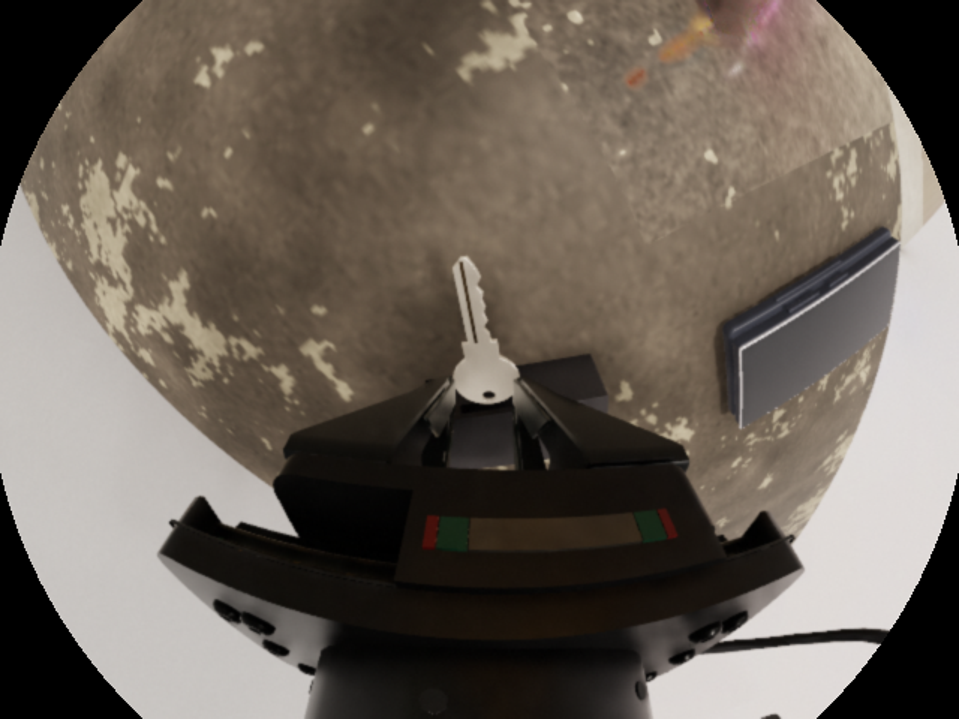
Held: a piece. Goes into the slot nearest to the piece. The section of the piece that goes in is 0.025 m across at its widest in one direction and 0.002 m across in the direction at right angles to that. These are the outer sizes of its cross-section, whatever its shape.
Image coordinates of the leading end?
[490, 402]
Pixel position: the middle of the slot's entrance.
[491, 404]
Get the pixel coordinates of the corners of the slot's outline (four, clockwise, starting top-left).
[460, 405], [524, 395], [525, 404], [459, 414]
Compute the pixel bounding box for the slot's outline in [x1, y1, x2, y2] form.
[459, 395, 525, 414]
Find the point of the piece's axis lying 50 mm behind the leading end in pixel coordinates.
[469, 290]
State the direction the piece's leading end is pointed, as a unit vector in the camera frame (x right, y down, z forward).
[0.15, 0.77, 0.62]
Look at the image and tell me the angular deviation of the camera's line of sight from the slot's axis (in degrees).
47°
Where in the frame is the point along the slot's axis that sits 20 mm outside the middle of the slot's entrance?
[482, 368]
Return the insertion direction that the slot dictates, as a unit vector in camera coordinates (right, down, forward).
[0.20, 0.79, 0.58]
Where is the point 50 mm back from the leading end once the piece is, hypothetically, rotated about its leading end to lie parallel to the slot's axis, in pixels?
[461, 288]
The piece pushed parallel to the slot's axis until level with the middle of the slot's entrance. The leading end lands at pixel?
[494, 416]
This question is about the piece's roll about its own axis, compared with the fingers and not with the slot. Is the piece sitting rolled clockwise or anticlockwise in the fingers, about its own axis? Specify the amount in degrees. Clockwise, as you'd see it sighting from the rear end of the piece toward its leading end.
Clockwise, 1°
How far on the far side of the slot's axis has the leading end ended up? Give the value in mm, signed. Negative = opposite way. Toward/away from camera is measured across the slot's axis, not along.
-7
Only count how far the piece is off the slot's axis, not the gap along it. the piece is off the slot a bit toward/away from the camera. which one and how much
toward, 7 mm
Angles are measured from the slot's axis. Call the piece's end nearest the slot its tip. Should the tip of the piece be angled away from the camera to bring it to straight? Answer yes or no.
no
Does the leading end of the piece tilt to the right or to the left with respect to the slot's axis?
Left
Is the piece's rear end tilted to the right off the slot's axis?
Yes
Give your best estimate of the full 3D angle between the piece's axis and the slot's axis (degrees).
4°
